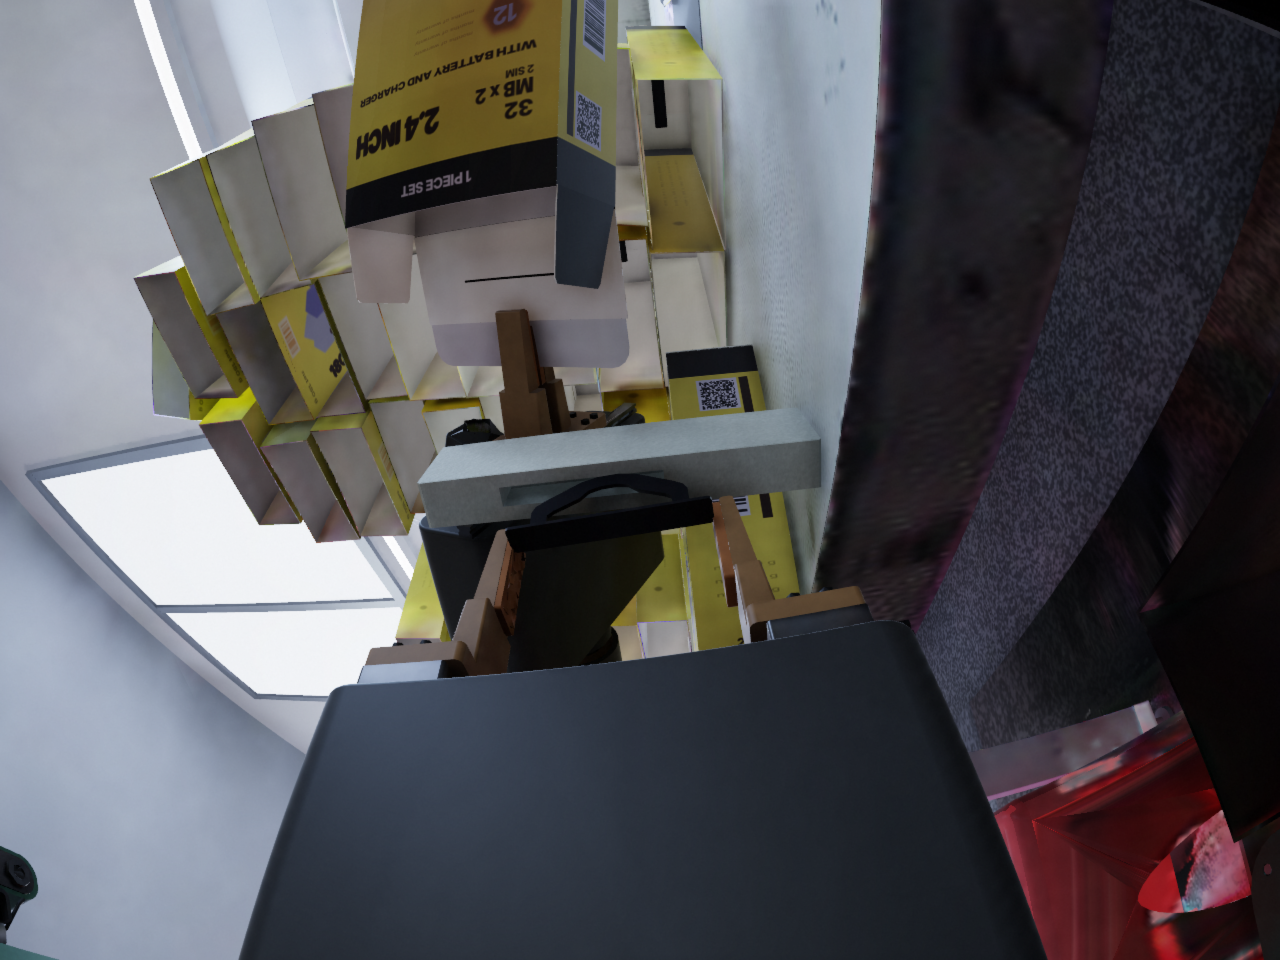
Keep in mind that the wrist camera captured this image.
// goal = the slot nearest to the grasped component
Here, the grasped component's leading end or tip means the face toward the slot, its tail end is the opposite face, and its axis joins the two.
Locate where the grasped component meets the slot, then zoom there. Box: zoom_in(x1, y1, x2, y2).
zoom_in(410, 280, 810, 680)
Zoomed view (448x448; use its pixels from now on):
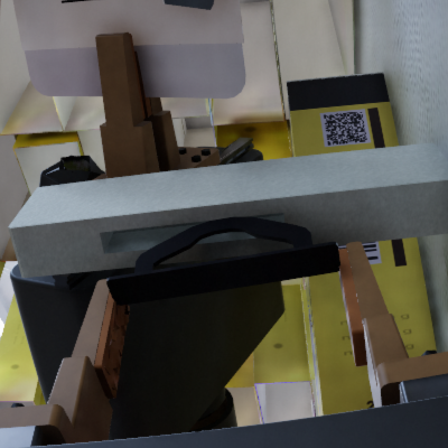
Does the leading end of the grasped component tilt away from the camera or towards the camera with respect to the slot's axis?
Towards
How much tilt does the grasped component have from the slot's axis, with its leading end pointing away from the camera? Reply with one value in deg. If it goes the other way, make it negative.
-12.7
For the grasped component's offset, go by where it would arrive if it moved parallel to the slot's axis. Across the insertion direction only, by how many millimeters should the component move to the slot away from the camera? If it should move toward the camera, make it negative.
+6 mm
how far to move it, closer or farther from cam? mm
farther, 6 mm
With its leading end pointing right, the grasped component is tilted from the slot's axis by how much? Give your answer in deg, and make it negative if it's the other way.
-4.5
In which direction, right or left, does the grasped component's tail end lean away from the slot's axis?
Right
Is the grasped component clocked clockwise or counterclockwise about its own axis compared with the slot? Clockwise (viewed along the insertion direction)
Counterclockwise
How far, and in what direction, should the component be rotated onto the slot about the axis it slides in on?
3.4 degrees clockwise
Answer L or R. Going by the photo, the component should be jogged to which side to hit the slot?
L
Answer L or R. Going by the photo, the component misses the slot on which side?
R
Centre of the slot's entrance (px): (191, 233)
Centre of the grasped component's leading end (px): (222, 220)
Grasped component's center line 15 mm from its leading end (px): (222, 253)
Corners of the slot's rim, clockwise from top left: (99, 232), (283, 212), (286, 234), (104, 253)
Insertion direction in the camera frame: [0.00, -0.41, 0.91]
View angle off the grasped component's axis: 37.1°
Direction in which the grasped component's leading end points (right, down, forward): [-0.04, -0.61, 0.79]
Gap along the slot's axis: 1 mm
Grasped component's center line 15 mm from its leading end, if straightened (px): (220, 242)
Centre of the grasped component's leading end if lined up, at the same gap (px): (191, 235)
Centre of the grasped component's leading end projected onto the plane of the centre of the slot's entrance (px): (222, 218)
